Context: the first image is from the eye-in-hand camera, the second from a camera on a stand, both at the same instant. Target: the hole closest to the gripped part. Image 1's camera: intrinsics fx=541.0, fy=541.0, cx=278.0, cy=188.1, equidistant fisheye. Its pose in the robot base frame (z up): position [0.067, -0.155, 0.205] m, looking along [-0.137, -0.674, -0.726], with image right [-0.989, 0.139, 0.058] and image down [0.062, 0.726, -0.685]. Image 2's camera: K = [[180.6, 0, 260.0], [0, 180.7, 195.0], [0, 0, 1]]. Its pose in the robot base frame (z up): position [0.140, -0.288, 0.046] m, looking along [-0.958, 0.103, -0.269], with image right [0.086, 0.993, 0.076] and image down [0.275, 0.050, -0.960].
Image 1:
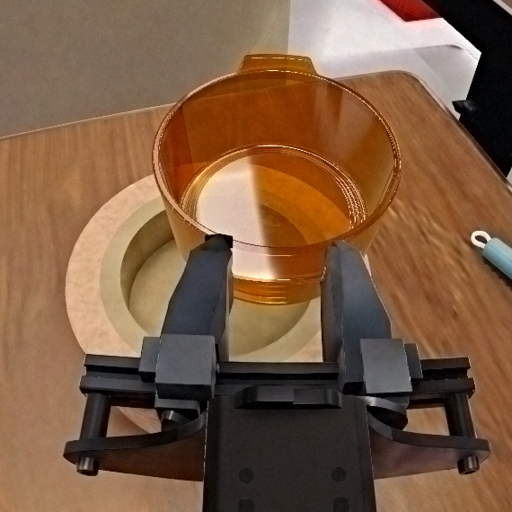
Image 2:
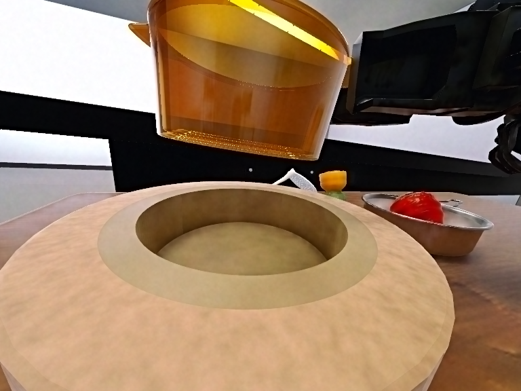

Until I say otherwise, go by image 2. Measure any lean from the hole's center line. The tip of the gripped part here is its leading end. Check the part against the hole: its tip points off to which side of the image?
Left
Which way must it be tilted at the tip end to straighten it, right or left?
right
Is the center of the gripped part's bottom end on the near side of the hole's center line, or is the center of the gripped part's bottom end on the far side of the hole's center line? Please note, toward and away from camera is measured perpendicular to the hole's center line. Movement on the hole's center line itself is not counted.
Far side
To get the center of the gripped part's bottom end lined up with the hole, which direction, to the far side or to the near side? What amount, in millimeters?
23 mm to the near side
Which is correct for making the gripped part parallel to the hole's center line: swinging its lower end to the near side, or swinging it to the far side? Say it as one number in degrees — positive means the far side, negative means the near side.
-1
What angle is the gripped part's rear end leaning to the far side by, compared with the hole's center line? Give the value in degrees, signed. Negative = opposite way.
-1
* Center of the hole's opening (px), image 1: (217,268)
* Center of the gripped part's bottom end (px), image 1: (272,216)
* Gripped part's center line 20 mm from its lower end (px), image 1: (275,184)
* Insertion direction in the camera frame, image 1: [-0.06, 0.69, 0.73]
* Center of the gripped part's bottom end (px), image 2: (242,147)
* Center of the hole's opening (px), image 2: (247,210)
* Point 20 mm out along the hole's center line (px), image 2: (249,166)
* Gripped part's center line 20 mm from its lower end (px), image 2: (247,105)
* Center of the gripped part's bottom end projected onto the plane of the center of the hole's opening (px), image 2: (239,196)
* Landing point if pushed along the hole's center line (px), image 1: (269,257)
